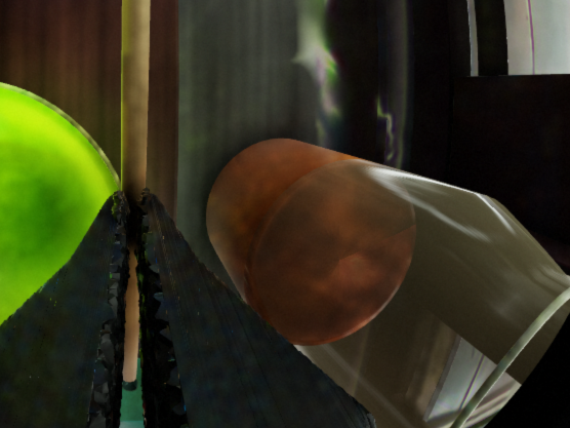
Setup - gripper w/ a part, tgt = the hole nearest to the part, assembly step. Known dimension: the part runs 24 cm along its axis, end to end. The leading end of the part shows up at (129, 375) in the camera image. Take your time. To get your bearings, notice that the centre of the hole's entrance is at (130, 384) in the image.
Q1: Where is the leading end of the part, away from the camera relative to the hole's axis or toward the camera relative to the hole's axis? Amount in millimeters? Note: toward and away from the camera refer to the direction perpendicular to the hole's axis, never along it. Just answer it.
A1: Toward, 4 mm
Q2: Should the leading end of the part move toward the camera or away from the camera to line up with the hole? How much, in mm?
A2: Away, 4 mm
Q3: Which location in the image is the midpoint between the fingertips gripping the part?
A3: (132, 209)
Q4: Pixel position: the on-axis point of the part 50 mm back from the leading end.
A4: (130, 324)
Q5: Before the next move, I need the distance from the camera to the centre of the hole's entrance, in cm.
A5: 21.4 cm
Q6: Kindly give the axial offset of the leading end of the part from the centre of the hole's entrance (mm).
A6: 21 mm
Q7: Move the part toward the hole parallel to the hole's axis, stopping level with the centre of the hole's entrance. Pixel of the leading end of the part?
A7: (128, 390)
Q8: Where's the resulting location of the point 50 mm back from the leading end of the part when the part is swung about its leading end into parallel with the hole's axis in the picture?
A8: (130, 323)
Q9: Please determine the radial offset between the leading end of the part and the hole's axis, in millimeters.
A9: 4 mm
